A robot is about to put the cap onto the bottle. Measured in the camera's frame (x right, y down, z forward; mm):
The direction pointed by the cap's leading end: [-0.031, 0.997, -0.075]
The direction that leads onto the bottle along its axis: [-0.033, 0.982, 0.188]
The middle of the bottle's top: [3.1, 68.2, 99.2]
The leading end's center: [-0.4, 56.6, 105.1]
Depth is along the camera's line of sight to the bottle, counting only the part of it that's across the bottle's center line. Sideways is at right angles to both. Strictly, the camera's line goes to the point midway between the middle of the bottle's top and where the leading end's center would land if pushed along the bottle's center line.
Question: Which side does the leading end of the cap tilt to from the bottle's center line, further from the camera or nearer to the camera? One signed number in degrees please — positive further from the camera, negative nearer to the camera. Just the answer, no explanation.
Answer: -15
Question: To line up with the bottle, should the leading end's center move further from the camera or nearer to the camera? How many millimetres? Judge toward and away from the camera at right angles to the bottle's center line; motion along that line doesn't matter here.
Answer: 8 mm nearer
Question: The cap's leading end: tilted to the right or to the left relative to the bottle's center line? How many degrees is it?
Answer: 1° right
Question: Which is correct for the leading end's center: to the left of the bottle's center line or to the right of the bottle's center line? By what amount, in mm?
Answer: 4 mm left
